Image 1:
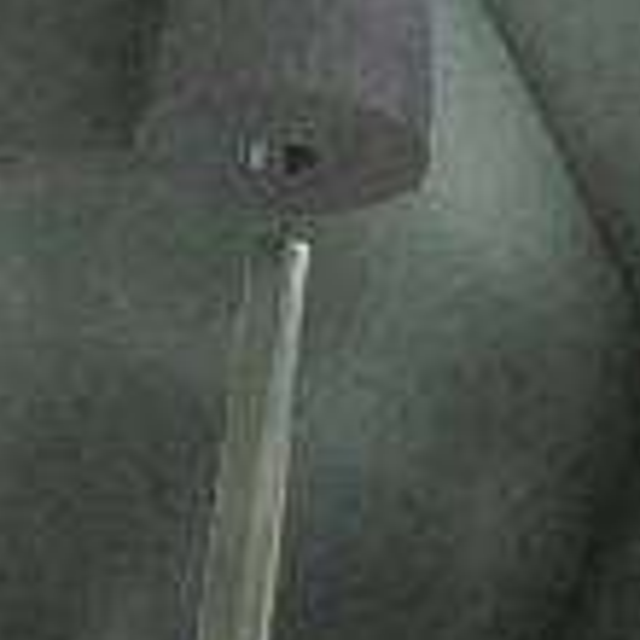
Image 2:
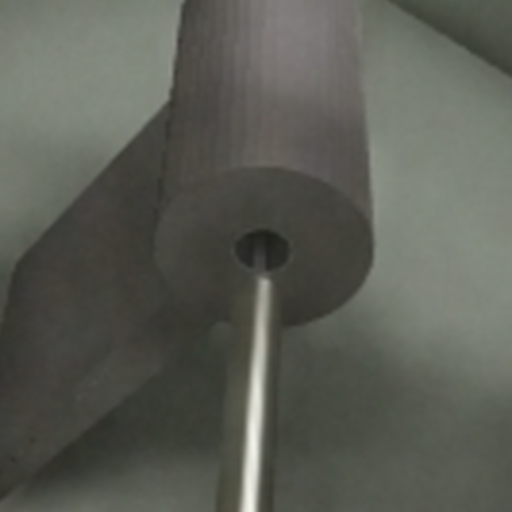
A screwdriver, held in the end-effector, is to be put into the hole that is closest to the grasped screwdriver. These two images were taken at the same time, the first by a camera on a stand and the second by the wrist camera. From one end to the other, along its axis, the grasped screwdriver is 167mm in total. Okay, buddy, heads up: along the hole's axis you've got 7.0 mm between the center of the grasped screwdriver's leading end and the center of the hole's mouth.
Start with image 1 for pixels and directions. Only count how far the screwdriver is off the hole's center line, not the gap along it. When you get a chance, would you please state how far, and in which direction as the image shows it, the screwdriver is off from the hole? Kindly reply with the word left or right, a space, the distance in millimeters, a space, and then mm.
right 1 mm

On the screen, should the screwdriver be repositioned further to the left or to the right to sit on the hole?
It should be repositioned further to the left.

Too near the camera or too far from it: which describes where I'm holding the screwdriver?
Too near the camera.
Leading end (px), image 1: (284, 240)
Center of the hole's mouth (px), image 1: (280, 158)
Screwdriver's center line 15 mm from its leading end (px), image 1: (258, 453)
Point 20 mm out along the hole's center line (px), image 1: (253, 427)
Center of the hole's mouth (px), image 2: (263, 250)
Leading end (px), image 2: (259, 287)
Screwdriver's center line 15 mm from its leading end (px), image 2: (251, 414)
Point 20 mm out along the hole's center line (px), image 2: (258, 410)
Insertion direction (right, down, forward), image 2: [0.08, -0.56, 0.83]
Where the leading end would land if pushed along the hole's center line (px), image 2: (260, 235)
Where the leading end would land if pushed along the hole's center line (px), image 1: (293, 149)
